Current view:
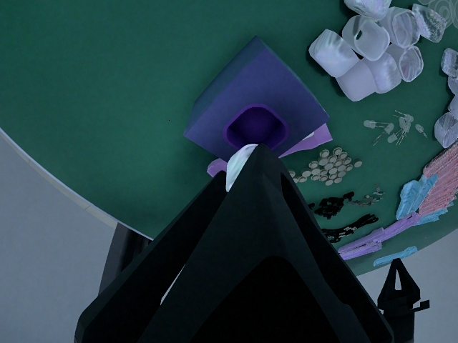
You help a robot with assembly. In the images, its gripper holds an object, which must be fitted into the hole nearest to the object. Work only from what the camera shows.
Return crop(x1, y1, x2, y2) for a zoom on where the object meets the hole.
crop(200, 80, 320, 200)
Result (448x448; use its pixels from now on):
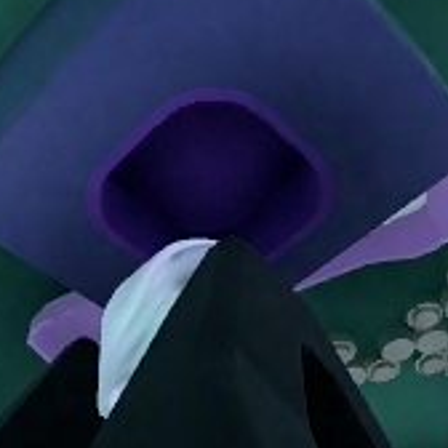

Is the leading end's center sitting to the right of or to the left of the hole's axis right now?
Left

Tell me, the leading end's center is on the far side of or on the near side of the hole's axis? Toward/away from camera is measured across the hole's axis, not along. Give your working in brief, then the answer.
Leading end at (194, 295), hole at (211, 198)
Gap along the axis ≈ 5.7 mm
Pushed straight in, it lands at (191, 264)
Its miss has a component of 63.4 px to the far side
Scale that way ≈ 6.39 px/mm
Offset = 63.4 / 6.39 = 9.9 mm
So: Far side

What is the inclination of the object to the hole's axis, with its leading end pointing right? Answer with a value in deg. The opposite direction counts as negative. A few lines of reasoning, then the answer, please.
Leading end at (194, 295)
10 mm back along its center line: (200, 357)
If it were straight, that would be at (199, 357)
The difference has a component of 0.7 px right
At about 8.98 px/mm, that's 0.7 / 8.98 = 0.1 mm
Its tail end leans asin(0.1 / 10) = 1° that way, so its leading end points left
So: -1
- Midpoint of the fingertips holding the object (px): (185, 325)
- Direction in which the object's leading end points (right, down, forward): [0.01, -0.73, 0.68]
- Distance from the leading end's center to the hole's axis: 10.5 mm
